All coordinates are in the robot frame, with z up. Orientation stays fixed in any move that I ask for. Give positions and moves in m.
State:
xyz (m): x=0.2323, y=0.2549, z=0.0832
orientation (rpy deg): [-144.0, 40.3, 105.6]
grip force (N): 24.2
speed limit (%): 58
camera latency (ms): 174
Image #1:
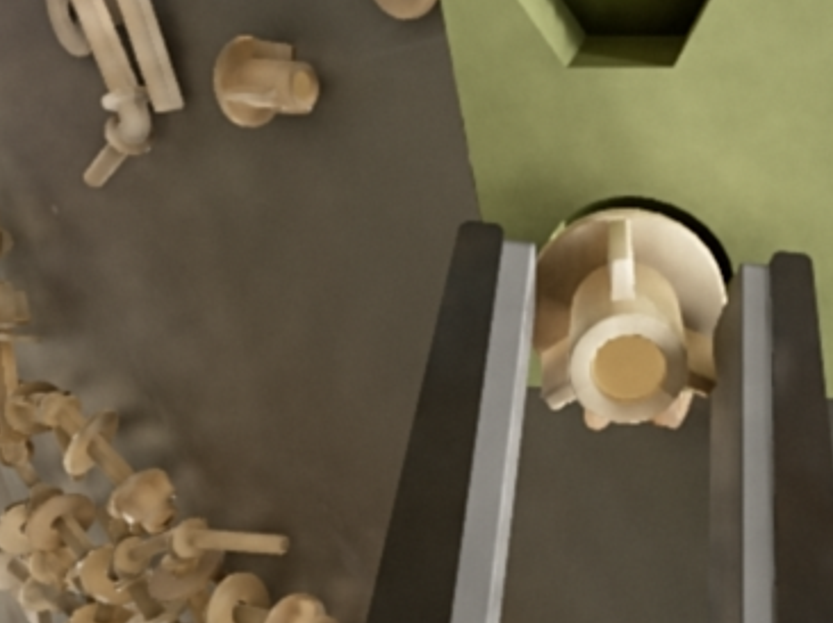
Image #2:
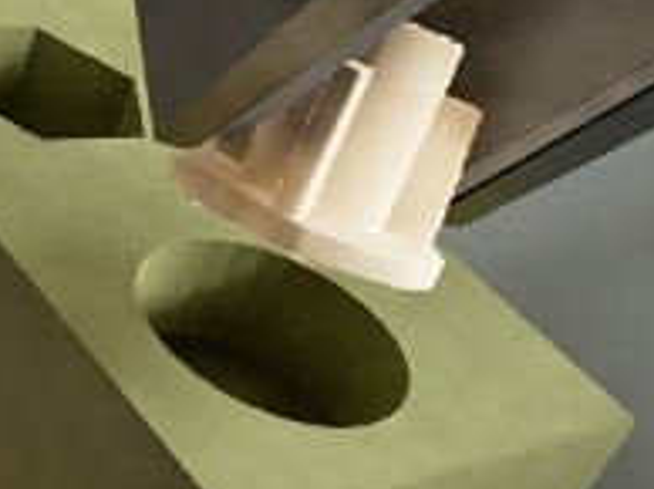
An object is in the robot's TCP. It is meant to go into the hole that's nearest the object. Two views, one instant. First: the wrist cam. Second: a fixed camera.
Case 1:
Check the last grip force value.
24.2 N

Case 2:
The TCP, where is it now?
x=0.2323, y=0.2549, z=0.0832
